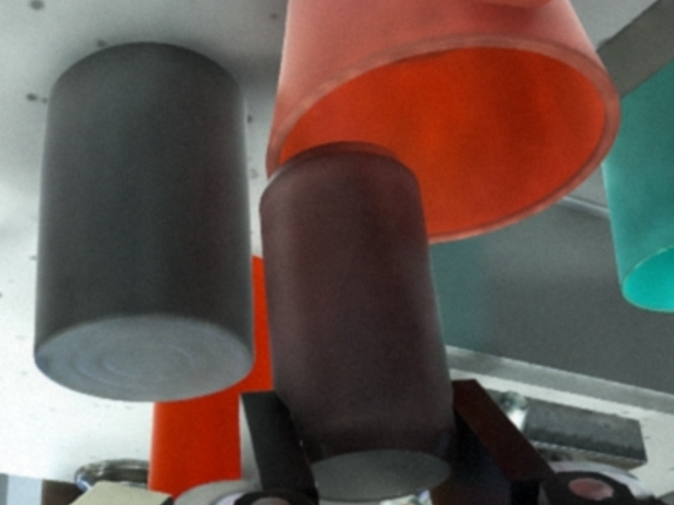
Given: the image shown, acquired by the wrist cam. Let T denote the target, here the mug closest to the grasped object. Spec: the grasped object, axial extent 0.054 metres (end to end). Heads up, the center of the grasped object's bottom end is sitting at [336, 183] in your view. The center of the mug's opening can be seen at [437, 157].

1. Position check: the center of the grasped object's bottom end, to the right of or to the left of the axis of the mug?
left

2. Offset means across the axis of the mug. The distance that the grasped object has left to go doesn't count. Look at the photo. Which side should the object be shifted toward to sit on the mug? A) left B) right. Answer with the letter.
B

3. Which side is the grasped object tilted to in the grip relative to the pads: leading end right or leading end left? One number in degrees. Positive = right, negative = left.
2

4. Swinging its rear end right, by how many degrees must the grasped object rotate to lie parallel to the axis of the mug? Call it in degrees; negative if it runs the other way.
-1
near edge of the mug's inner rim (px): [433, 52]
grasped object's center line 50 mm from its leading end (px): [368, 452]
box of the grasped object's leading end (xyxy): [265, 138, 409, 224]
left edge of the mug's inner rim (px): [280, 182]
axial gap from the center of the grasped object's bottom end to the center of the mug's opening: 2 mm
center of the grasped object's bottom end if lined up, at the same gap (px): [439, 167]
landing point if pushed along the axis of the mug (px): [335, 173]
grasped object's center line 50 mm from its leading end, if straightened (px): [361, 455]
